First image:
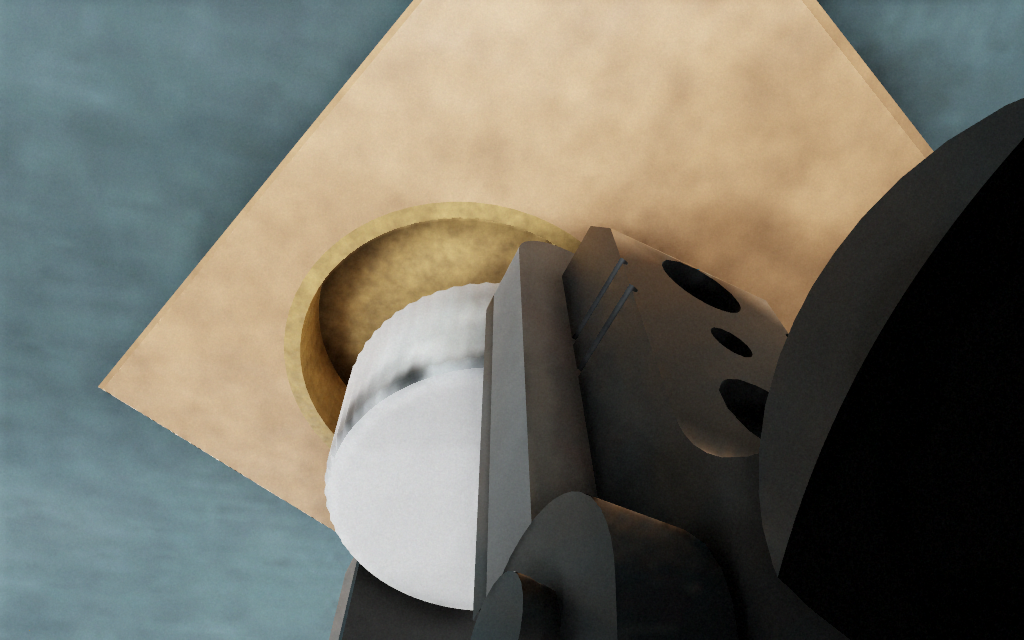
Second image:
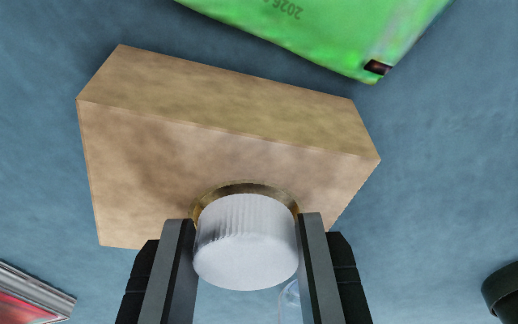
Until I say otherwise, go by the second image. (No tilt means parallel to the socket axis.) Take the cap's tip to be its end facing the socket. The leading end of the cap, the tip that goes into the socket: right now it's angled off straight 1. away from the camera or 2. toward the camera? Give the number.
1
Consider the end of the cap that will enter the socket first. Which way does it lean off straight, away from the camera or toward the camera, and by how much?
Away from the camera, 2°
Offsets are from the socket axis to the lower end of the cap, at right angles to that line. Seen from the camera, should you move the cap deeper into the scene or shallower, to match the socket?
Deeper
